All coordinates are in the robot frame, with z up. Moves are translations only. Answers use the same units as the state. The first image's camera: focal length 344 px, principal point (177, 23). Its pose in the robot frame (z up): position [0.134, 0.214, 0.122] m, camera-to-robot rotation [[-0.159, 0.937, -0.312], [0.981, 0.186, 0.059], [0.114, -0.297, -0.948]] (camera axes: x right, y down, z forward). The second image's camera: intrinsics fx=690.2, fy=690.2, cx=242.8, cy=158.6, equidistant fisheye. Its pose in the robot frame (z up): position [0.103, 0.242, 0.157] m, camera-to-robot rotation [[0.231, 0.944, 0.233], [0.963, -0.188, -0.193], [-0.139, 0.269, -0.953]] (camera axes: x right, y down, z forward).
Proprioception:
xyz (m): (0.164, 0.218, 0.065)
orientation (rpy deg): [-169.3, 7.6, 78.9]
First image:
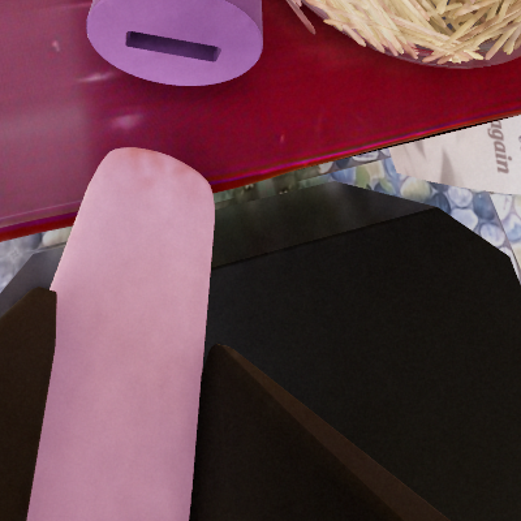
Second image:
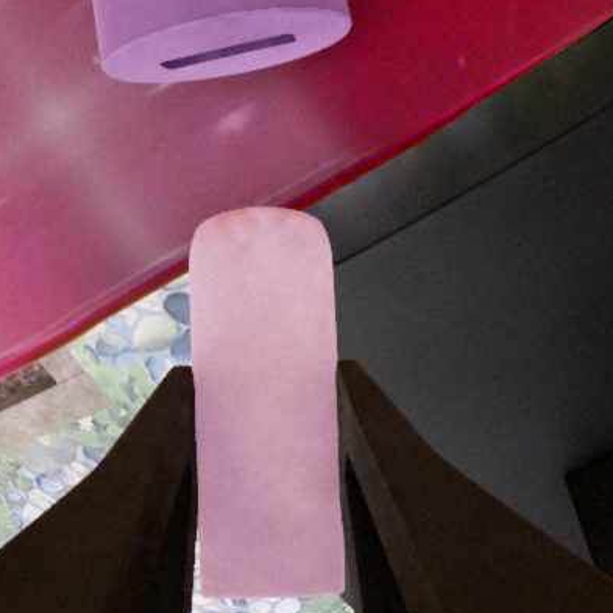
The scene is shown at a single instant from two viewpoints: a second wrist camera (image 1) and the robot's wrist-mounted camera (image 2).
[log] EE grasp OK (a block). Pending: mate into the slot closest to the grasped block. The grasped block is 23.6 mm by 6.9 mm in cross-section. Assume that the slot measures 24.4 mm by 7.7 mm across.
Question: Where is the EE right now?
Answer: (0.164, 0.218, 0.065)
